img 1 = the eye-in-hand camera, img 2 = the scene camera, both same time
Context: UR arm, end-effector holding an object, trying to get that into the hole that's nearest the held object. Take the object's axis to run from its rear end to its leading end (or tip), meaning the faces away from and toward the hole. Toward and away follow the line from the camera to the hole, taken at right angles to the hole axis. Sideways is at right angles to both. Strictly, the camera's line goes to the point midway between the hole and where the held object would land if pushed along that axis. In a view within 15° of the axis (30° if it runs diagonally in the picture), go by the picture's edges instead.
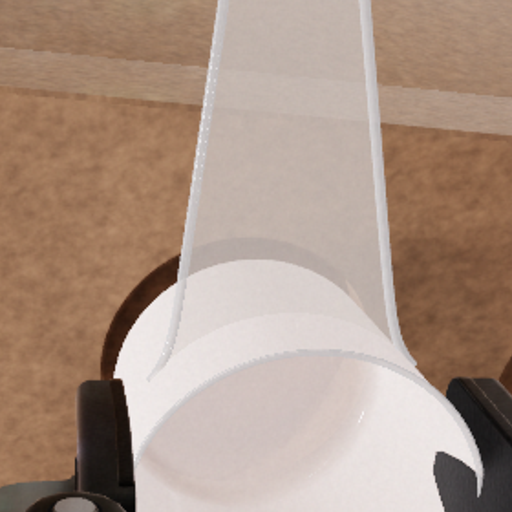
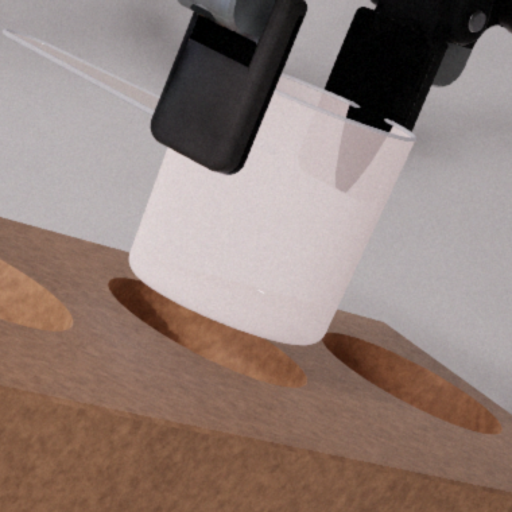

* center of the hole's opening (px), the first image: [235, 366]
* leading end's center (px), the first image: [242, 382]
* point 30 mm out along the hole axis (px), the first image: [267, 455]
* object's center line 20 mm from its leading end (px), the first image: [263, 432]
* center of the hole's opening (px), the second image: [208, 331]
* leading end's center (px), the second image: [222, 306]
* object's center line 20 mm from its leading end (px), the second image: [258, 218]
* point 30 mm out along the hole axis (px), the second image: [273, 205]
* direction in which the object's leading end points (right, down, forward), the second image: [-0.38, 0.91, 0.17]
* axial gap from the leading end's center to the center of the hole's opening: 6 mm
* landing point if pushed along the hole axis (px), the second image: [209, 332]
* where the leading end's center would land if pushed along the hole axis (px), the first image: [236, 366]

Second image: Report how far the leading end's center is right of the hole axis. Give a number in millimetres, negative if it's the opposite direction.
0

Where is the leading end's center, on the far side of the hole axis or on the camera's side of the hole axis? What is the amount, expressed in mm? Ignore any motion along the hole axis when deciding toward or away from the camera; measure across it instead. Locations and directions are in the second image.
0 mm

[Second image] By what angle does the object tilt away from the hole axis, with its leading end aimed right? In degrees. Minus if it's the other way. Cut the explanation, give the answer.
5

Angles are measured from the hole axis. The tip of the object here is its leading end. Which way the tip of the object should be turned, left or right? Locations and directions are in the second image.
It should be turned to the left.

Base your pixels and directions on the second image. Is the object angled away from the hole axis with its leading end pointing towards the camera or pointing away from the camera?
towards

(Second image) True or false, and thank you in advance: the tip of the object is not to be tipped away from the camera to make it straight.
False
